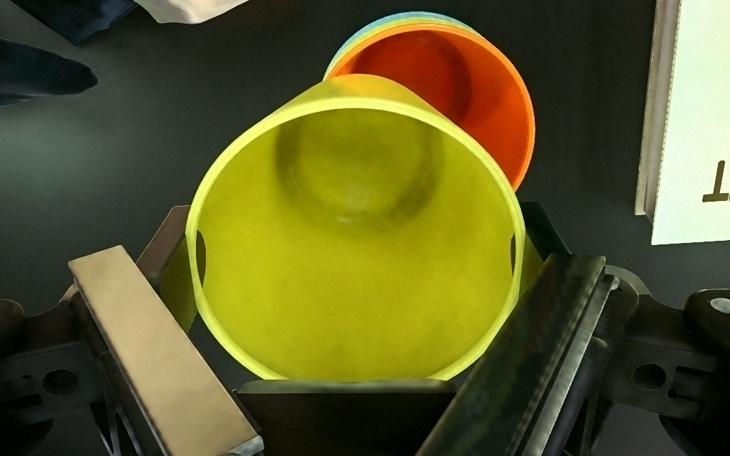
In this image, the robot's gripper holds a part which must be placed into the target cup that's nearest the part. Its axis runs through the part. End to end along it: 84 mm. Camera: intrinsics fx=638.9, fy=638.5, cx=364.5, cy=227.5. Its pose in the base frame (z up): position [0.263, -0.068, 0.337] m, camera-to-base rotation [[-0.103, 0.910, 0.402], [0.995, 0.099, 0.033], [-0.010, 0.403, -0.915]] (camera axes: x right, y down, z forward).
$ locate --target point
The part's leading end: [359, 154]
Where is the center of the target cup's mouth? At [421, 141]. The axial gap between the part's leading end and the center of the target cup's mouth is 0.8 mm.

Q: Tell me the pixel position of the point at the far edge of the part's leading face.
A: [367, 222]
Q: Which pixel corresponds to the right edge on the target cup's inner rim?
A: [529, 130]
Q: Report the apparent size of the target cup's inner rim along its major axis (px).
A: 216 px
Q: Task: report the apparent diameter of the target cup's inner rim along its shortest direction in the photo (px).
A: 204 px
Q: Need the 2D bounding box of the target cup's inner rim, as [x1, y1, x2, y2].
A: [315, 29, 529, 237]
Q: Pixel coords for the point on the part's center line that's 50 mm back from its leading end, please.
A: [357, 210]
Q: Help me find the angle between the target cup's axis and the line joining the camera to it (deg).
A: 17°
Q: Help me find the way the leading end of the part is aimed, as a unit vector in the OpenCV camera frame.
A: [0.00, -0.41, 0.91]
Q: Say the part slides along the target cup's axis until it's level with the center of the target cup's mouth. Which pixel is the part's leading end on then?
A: [359, 153]
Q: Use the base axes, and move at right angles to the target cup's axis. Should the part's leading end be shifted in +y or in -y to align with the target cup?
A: +y
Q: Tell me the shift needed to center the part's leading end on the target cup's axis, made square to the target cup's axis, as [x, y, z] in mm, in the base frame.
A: [-6.8, 20.9, 0.0]
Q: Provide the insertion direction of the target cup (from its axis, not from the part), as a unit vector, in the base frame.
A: [0.00, 0.00, -1.00]
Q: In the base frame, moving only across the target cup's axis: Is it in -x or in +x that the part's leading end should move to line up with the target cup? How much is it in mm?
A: -x, 6.8 mm
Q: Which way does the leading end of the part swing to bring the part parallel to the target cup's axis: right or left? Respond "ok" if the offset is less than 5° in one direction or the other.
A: ok
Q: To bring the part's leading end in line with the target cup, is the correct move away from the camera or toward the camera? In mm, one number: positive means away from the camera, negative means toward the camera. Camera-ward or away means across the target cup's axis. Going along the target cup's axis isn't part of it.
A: -2.3
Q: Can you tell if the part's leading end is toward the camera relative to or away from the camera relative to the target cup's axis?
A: Away
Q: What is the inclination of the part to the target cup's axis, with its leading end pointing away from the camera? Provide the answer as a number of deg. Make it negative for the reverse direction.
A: -1
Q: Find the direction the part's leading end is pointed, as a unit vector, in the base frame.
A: [-0.01, -0.01, -1.00]
